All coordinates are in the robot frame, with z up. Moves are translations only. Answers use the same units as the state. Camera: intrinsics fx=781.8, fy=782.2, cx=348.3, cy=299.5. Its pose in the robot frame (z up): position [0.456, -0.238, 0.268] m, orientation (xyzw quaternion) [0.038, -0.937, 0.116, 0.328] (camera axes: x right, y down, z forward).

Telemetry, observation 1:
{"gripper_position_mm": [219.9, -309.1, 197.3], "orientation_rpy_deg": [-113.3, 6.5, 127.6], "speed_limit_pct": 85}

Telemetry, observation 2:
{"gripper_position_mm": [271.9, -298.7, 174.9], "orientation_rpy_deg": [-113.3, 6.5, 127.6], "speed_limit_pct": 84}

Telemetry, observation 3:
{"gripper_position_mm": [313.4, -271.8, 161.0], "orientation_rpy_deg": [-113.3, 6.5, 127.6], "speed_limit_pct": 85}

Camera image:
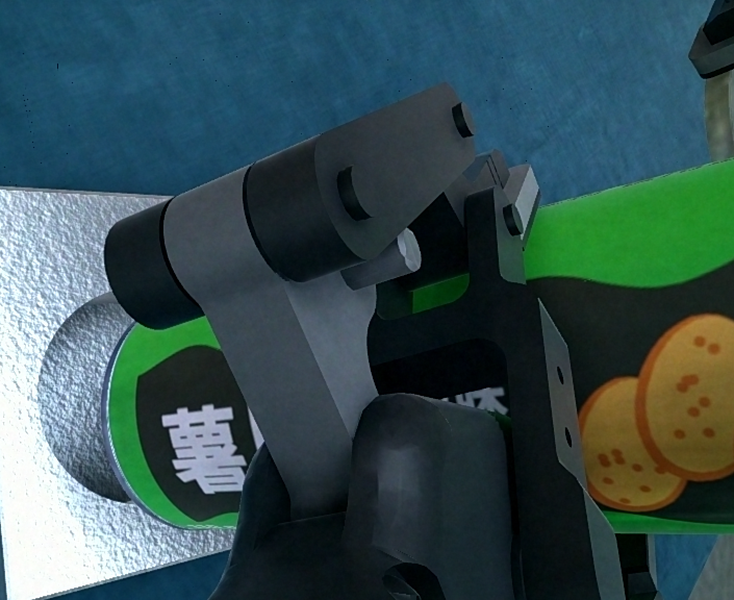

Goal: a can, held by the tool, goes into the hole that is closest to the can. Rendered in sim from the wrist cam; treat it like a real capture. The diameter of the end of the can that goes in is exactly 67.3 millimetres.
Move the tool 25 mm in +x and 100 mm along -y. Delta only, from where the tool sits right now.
[25.0, -100.0, 0.0]
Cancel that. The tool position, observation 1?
[219.9, -309.1, 197.3]
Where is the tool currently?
[313.4, -271.8, 161.0]
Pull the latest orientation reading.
[-113.3, 6.5, 127.6]
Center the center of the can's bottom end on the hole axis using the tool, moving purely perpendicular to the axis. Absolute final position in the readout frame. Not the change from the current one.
[317.1, -279.5, 161.0]
